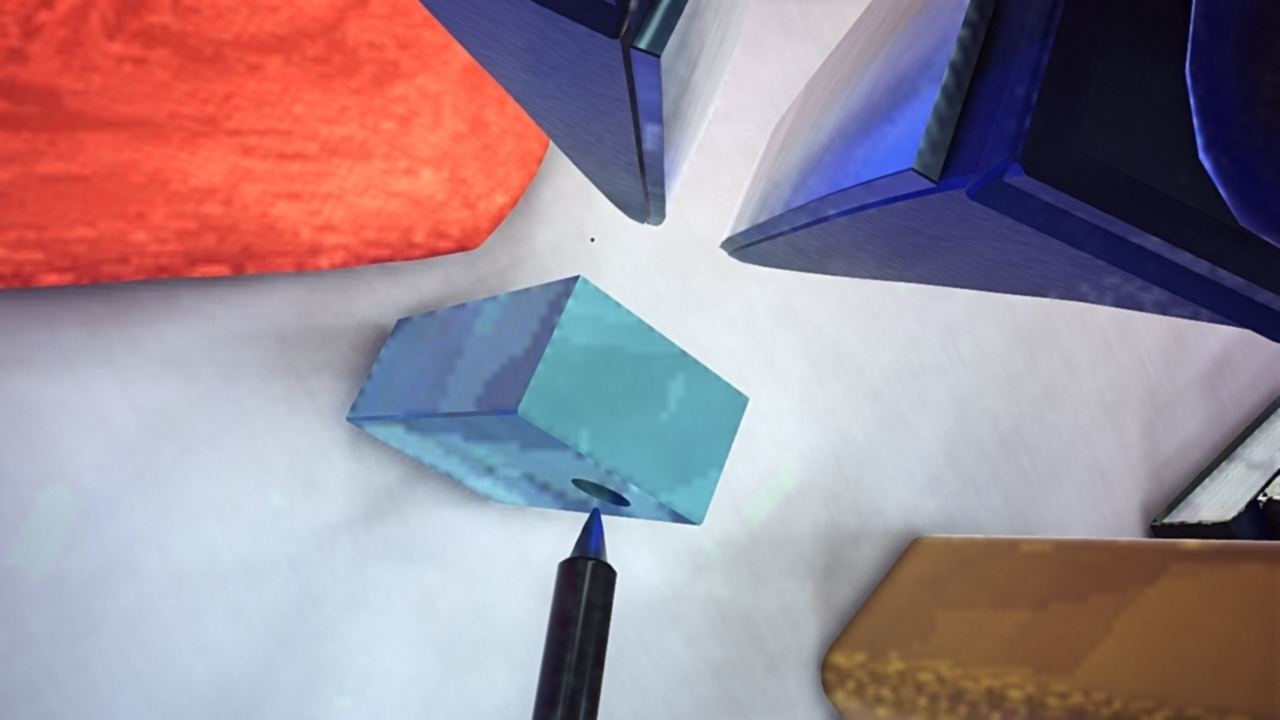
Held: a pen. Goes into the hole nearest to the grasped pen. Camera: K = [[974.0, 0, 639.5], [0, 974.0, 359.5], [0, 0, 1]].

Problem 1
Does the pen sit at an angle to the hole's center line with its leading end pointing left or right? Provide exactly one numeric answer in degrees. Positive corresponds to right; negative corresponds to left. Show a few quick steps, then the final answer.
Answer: Leading end at [596, 508]
30 mm back along its center line: [568, 691]
If it were straight, that would be at [523, 681]
The difference has a component of 44.5 px right
At about 6.4 px/mm, that's 44.5 / 6.4 = 7.0 mm
Its rear end leans asin(7.0 / 30) = 13° that way, so its leading end points left
Answer: -13

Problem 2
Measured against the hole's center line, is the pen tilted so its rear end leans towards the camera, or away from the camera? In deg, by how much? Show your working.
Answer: If it were straight, the pen would be seen about 79° from end-on
It's seen about 70° from end-on
Its rear end leans 79 - 70 = 9° towards the camera, so its leading end points away from the camera
Answer: towards, 9°

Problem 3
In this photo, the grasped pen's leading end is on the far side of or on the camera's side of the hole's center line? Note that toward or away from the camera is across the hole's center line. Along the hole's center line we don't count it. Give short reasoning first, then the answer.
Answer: Leading end at [596, 508], hole at [600, 492]
Gap along the axis ≈ 1.8 mm
Pushed straight in, it lands at [600, 498]
Its miss has a component of 5.8 px away from the camera
Scale that way ≈ 1.25 px/mm
Offset = 5.8 / 1.25 = 4.6 mm
Answer: far side
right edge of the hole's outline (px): [630, 505]
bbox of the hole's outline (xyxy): [571, 478, 630, 506]
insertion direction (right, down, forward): [0.37, -0.86, 0.34]
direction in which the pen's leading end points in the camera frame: [0.12, -0.86, 0.49]
